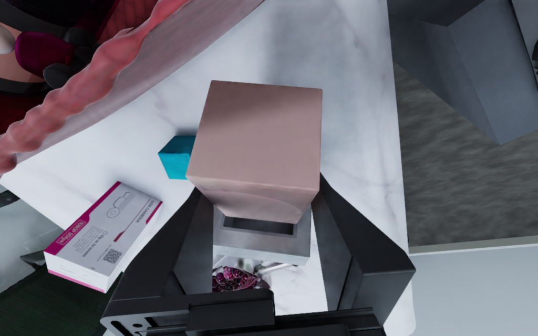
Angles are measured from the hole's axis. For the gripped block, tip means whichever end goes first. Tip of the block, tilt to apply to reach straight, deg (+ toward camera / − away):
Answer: 9°
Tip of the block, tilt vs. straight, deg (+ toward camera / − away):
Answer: -9°
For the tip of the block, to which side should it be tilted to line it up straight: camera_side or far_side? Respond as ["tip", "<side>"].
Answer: ["tip", "camera_side"]
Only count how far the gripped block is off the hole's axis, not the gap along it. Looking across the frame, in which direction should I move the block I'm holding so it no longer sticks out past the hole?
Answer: To the left.
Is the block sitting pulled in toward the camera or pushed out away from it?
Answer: Pushed out away from the camera, 5.0 mm.
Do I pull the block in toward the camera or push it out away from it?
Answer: Pull it in toward the camera, 5.0 mm.
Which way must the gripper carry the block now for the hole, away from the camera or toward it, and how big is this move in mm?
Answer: Toward the camera, 5.0 mm.
